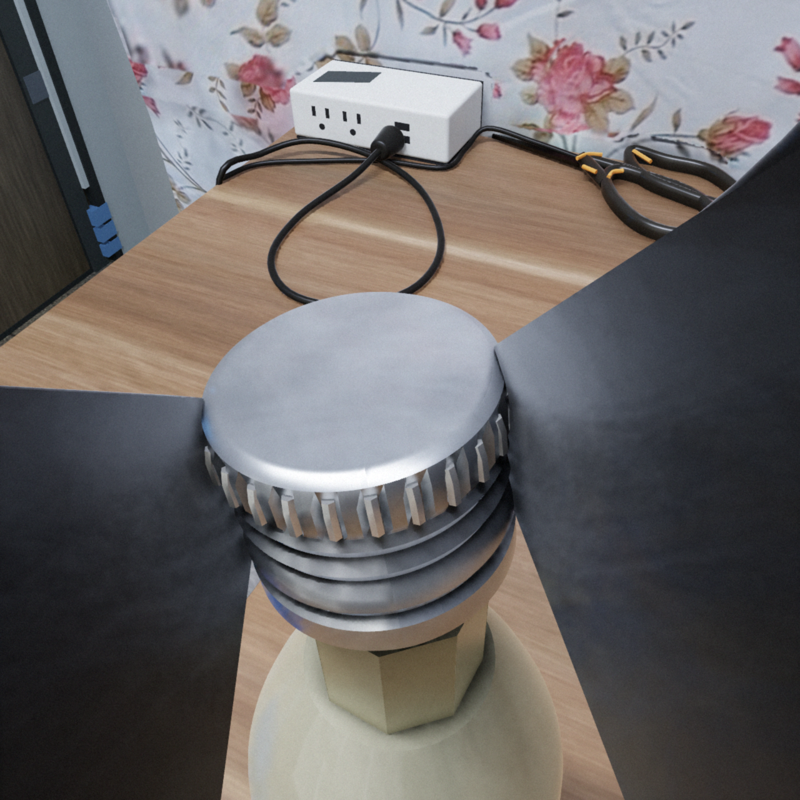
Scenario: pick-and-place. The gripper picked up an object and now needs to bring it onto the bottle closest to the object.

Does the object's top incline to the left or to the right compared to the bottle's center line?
left
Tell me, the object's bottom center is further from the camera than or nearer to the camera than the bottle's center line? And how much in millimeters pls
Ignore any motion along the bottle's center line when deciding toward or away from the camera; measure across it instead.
nearer, 3 mm
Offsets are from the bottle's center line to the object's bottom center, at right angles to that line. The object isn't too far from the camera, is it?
No, it isn't.
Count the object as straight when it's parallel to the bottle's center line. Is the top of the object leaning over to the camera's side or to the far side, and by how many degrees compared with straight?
To the far side, 3 degrees.
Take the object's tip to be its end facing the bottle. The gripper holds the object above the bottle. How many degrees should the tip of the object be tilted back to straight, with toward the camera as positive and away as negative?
-3°
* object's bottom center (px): (387, 540)
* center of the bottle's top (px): (393, 565)
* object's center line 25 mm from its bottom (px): (355, 396)
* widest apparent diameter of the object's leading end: 256 px
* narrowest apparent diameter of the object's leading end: 203 px
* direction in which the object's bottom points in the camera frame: [0.13, 0.75, 0.65]
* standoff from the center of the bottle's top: 11 mm
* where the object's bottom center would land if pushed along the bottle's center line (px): (390, 587)
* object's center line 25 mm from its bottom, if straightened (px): (376, 403)
